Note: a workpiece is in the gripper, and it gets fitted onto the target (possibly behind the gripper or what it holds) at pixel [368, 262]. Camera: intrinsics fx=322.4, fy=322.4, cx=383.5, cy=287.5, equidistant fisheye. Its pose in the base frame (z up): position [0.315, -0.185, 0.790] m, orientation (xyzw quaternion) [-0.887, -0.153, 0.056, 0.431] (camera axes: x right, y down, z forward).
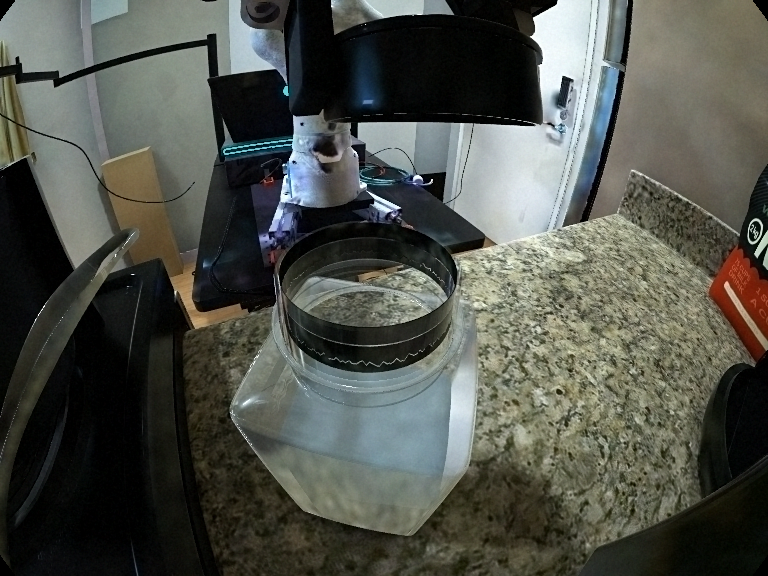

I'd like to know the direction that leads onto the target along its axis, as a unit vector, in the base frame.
[0.00, 0.00, -1.00]

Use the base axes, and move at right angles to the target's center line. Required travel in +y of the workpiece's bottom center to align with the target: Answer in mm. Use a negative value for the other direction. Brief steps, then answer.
Move right ≈ -14.3 mm, along [0.97, 0.25, 0.00]
Move away from the camera ≈ -16.6 mm, along [-0.25, 0.97, 0.00]
y: -14.3 × 0.25 + -16.6 × 0.97 = -19.7 mm
Final answer: -19.7

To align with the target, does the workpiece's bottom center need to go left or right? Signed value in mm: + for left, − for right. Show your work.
Bottom at [433, 119], target at [368, 262]
Gap along the axis ≈ 34.5 mm
Pushed straight on, it lands at [422, 235]
Its miss has a component of 51.7 px right
Scale that way ≈ 3.62 px/mm
Offset = 51.7 / 3.62 = 14.3 mm
Final answer: 14.3

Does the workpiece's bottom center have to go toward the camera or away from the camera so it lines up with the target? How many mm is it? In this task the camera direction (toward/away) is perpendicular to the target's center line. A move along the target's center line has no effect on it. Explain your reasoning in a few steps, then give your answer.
Bottom at [433, 119], target at [368, 262]
Gap along the axis ≈ 34.5 mm
Pushed straight on, it lands at [422, 235]
Its miss has a component of 31.0 px away from the camera
Scale that way ≈ 1.87 px/mm
Offset = 31.0 / 1.87 = 16.6 mm
Final answer: Toward, 16.6 mm

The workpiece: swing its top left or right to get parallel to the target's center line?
Right

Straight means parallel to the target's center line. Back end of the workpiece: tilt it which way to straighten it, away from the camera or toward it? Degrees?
Toward the camera, 11°

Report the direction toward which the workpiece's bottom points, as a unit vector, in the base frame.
[0.12, -0.16, -0.98]

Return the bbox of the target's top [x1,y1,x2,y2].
[273, 220, 462, 331]

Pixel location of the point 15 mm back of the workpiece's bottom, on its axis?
[432, 63]

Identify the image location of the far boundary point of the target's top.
[376, 220]

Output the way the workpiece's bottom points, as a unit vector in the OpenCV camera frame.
[0.03, 0.89, 0.46]

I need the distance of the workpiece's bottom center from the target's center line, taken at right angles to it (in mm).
21.9 mm
